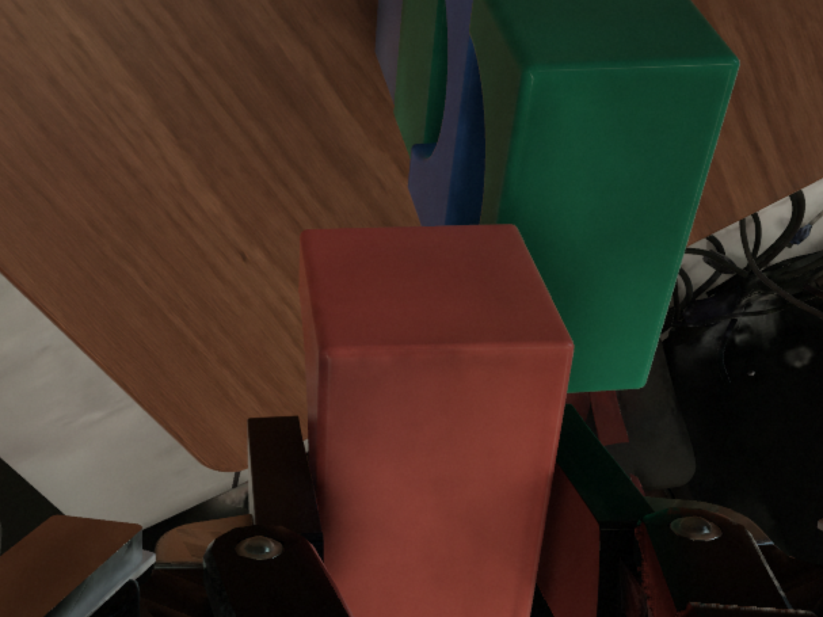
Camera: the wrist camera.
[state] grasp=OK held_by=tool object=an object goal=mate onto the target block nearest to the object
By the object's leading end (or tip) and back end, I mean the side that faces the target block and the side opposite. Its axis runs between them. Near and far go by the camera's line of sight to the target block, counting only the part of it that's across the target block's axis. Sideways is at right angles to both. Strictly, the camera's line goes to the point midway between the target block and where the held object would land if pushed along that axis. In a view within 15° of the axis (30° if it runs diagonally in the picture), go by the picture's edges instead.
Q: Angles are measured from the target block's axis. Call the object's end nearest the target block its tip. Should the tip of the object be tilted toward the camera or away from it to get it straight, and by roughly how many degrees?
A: Toward the camera, 8°
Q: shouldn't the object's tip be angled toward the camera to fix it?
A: yes
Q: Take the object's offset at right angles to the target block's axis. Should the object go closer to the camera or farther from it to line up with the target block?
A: Closer
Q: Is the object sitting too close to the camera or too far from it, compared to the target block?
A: Too far
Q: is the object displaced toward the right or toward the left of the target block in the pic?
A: toward the left
